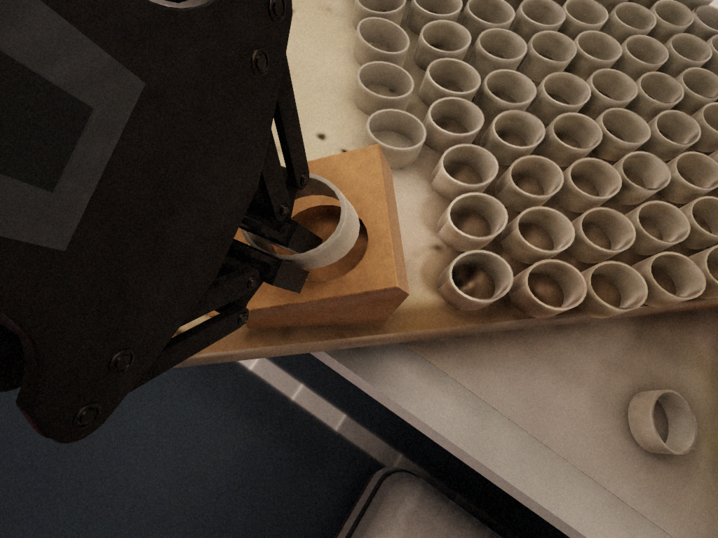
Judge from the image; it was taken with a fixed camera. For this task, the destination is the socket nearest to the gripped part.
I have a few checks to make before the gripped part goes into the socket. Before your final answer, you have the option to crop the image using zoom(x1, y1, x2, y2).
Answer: zoom(220, 170, 410, 360)
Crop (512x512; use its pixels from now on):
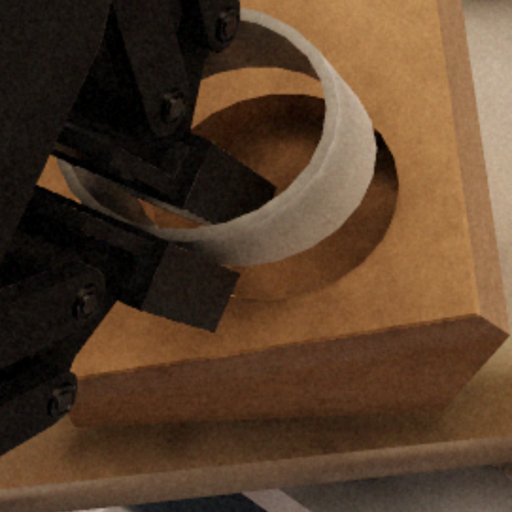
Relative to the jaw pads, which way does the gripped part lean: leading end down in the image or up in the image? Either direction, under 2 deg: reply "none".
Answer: none
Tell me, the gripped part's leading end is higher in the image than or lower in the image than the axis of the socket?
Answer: higher
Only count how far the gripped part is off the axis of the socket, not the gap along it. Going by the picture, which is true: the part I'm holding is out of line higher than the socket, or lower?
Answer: higher
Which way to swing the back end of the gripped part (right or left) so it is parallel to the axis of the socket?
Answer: left
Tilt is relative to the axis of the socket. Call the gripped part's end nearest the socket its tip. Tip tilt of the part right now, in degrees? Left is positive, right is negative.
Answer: +2°
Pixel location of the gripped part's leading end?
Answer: [246, 160]
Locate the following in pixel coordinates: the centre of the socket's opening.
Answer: [272, 195]
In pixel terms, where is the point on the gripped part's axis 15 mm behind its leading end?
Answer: [201, 128]
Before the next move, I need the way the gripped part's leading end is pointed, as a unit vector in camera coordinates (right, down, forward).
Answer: [0.24, 0.16, 0.96]
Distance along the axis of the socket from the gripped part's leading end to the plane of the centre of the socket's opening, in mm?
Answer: 8.9 mm
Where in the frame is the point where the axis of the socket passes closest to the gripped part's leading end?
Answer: [247, 180]
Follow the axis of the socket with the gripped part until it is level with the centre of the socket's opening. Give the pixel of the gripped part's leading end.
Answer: [271, 176]
